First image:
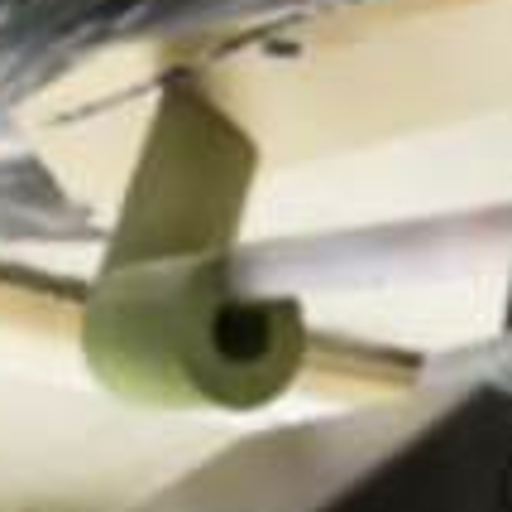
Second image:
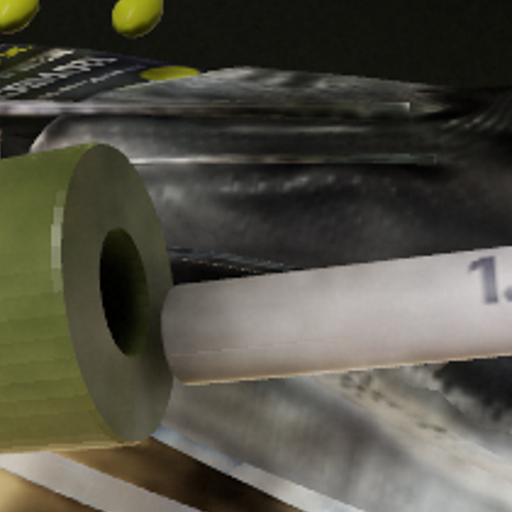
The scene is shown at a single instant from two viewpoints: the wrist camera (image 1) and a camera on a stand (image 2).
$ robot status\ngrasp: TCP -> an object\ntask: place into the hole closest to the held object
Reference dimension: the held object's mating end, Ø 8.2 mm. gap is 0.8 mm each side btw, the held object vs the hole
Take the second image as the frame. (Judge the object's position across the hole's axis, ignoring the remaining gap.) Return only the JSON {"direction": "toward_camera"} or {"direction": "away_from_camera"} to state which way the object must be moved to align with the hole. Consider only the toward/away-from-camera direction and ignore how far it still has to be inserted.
{"direction": "toward_camera"}
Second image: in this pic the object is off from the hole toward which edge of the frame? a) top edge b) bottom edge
b
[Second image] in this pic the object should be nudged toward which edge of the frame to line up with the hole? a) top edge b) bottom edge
a
